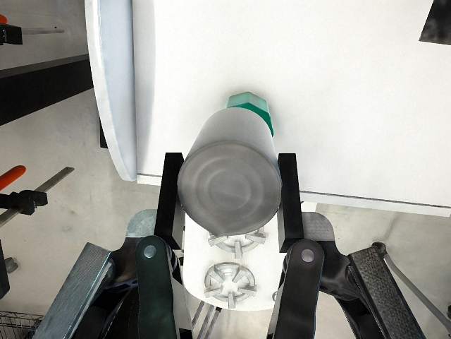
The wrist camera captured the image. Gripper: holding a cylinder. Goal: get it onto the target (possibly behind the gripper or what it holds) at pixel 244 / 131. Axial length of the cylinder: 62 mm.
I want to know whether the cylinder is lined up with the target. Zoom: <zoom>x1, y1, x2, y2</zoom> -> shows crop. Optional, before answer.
<zoom>130, 10, 330, 210</zoom>
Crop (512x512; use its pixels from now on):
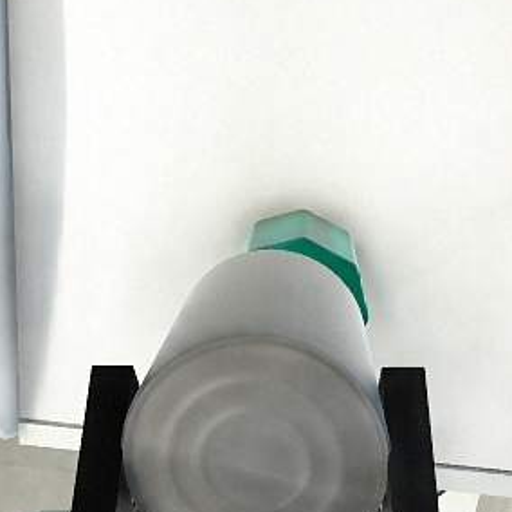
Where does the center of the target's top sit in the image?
[294, 312]
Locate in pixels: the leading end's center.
[270, 342]
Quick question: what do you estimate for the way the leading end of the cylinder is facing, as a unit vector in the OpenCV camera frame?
[0.07, -0.39, 0.92]
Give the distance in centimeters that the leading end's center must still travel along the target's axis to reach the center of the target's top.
3.98 cm
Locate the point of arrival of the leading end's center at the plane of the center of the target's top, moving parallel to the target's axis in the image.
[276, 292]
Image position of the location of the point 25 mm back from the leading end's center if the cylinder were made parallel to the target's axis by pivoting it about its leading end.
[265, 385]
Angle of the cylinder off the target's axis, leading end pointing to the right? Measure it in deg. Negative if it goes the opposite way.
+0.3
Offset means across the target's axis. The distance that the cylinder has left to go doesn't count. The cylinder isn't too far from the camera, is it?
No, it isn't.
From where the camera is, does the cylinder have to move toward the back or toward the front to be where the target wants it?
back
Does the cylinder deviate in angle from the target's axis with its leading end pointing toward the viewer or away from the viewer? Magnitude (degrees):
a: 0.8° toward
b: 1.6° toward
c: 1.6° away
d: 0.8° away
c
